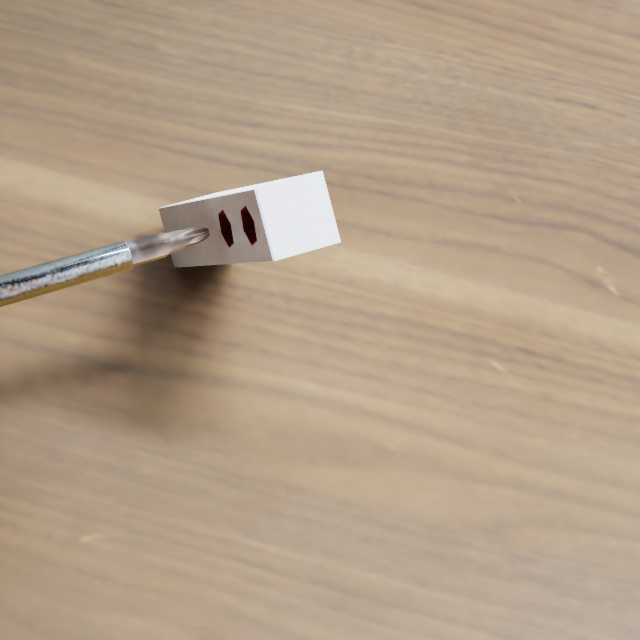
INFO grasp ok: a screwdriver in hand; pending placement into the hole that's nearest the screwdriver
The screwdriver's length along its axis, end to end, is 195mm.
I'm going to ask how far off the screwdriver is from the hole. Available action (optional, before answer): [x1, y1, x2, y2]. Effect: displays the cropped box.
[90, 150, 280, 340]
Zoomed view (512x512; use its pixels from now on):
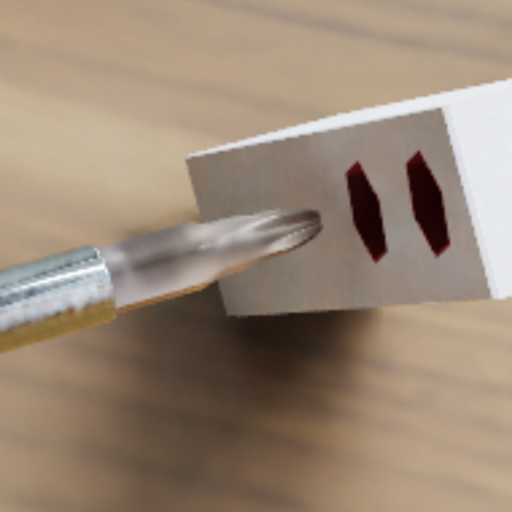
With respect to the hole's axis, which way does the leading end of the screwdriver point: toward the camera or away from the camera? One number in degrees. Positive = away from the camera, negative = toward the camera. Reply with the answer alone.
1
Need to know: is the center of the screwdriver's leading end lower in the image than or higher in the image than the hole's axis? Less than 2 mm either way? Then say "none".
none
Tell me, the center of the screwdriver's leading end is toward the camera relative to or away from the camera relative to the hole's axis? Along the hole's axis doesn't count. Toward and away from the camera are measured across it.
Away
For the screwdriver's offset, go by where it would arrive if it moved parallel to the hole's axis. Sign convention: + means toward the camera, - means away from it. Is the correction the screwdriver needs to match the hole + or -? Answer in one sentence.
The correction is +.
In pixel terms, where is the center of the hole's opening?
[366, 212]
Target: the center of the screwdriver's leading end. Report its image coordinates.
[318, 220]
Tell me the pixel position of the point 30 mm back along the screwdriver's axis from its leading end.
[50, 296]
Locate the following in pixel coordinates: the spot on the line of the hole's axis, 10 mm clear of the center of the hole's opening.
[277, 237]
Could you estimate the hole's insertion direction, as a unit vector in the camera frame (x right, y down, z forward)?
[0.91, -0.27, 0.32]
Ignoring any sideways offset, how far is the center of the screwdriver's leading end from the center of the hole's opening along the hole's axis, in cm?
0.37 cm
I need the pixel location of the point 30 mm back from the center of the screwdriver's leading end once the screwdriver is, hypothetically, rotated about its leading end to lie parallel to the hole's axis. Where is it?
[48, 294]
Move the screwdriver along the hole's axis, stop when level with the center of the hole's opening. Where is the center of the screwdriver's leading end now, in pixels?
[350, 211]
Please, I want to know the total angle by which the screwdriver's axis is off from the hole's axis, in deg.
1 degree
